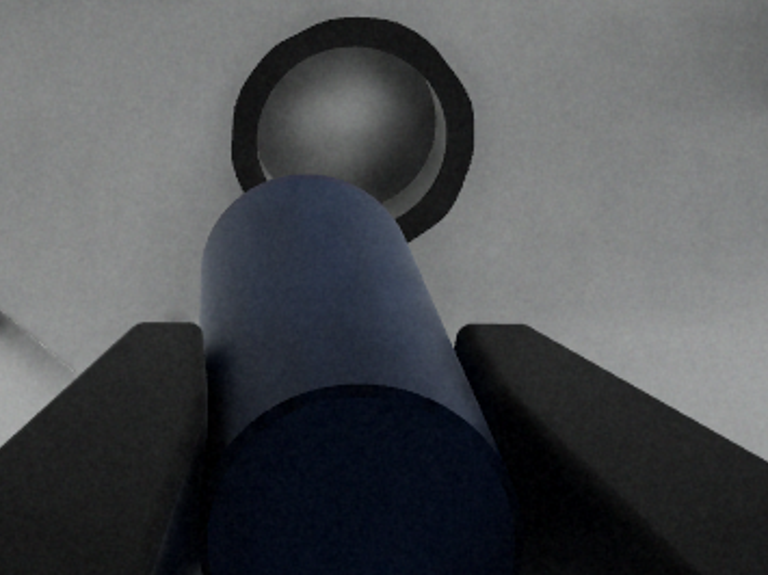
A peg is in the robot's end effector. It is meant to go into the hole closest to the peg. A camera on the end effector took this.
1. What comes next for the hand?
Move the peg 0.0058 m right and 0.0051 m up in the image. Then push it straight in.
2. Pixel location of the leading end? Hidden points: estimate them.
(305, 275)
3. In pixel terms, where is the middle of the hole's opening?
(352, 140)
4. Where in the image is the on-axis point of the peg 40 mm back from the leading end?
(344, 465)
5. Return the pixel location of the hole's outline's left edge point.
(256, 139)
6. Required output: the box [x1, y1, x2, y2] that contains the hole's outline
[257, 46, 448, 232]
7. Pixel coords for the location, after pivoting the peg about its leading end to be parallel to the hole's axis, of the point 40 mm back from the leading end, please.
(353, 475)
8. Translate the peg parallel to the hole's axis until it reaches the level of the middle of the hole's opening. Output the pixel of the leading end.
(286, 194)
